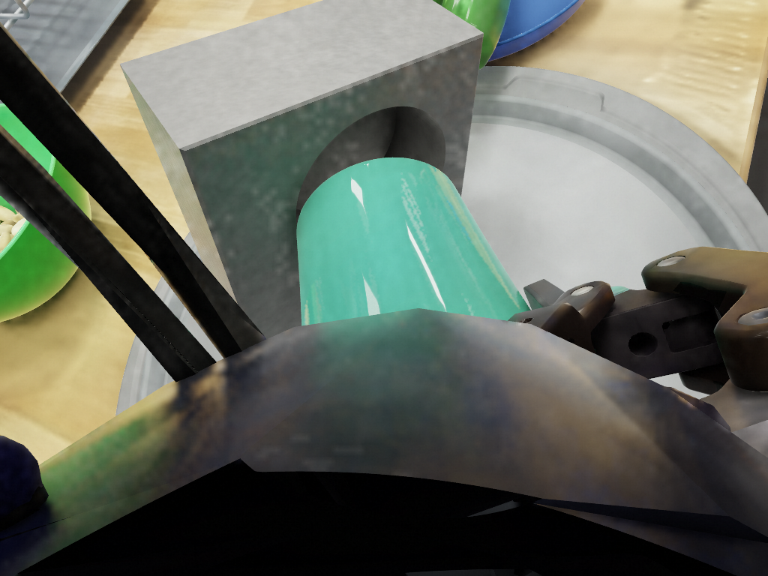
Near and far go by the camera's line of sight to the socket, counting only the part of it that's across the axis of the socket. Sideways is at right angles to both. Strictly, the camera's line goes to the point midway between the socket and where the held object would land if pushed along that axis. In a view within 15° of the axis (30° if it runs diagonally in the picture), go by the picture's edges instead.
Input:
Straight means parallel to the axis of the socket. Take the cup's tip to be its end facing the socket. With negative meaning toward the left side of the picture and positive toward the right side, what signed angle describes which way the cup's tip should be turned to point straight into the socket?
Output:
-20°
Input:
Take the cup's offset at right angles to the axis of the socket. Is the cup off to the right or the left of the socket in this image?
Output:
The left
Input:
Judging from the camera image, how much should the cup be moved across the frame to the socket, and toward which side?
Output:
5.8 mm toward the right
